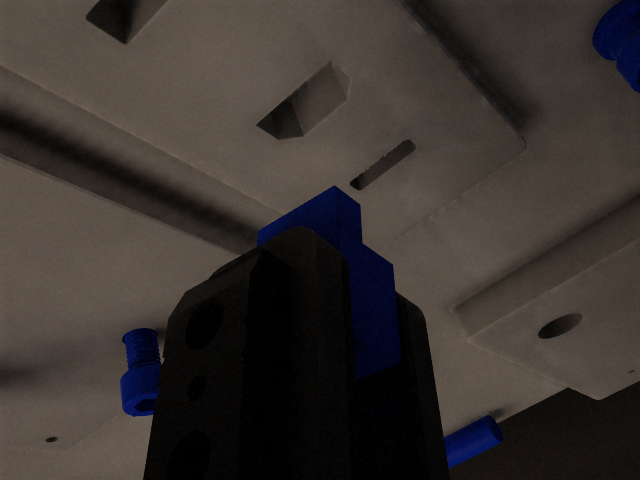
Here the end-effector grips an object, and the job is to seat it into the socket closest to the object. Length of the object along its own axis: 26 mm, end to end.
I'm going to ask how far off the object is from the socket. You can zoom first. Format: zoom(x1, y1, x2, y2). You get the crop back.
zoom(120, 0, 450, 330)
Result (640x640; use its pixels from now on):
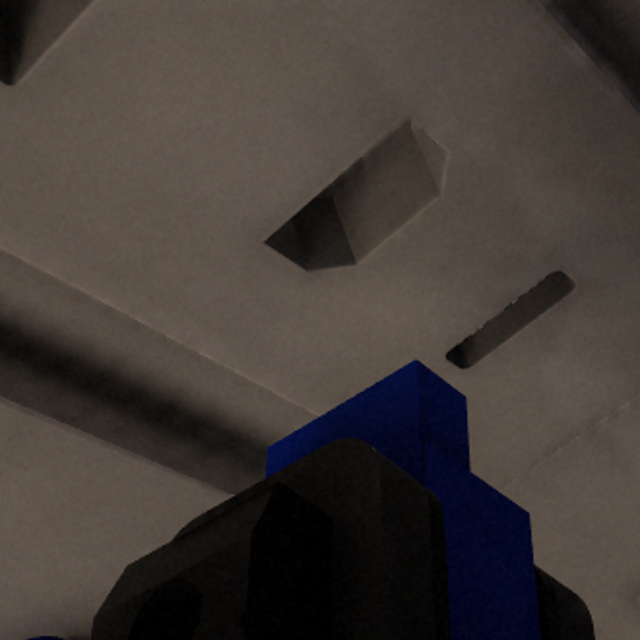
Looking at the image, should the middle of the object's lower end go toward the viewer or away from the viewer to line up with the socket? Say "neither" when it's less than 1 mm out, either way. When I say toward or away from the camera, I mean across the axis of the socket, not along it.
Away
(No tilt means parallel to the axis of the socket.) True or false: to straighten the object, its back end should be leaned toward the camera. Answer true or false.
false
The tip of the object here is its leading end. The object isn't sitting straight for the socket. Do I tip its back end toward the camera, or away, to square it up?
Away
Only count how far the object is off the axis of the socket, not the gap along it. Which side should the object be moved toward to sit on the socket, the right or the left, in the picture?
right
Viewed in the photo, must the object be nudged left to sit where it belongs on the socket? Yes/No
No
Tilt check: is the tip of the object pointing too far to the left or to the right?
right
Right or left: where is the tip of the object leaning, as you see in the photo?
right
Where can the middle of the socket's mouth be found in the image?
[366, 207]
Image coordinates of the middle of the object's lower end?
[373, 429]
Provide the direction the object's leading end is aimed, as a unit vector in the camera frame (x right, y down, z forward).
[0.00, -0.80, 0.60]
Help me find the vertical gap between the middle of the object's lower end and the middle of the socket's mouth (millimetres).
28.2 mm
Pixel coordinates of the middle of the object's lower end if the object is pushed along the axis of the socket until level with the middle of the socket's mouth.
[295, 204]
